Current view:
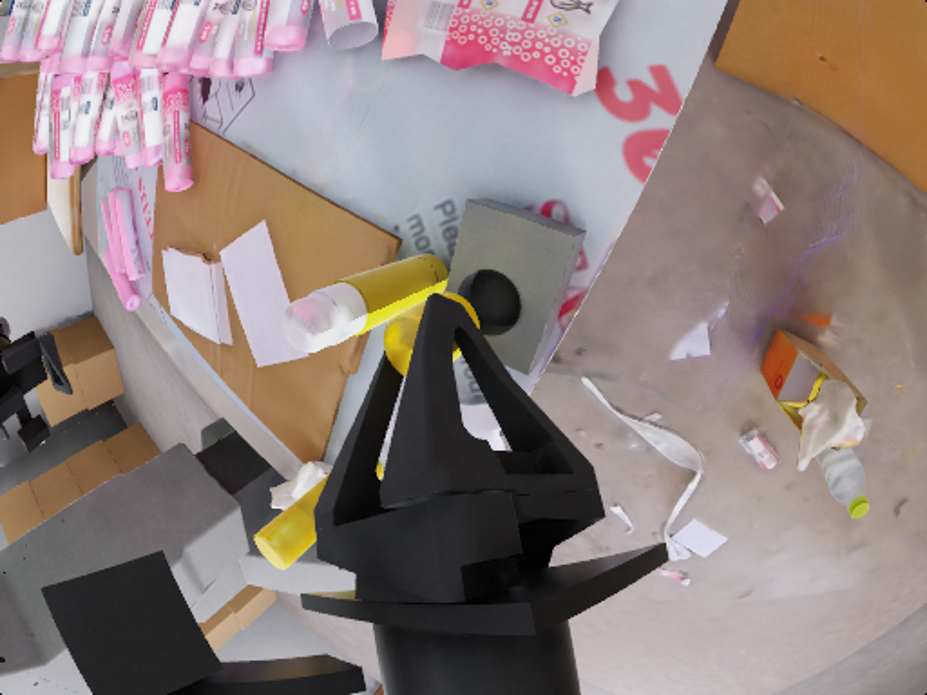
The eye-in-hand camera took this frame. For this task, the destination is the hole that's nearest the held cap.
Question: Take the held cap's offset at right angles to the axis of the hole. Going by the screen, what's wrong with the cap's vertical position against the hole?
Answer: It's low

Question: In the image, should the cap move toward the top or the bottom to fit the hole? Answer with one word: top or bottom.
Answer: top

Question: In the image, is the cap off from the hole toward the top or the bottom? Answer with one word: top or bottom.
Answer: bottom

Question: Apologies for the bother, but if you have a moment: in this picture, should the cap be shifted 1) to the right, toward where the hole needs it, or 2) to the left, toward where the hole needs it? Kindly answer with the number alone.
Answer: 1
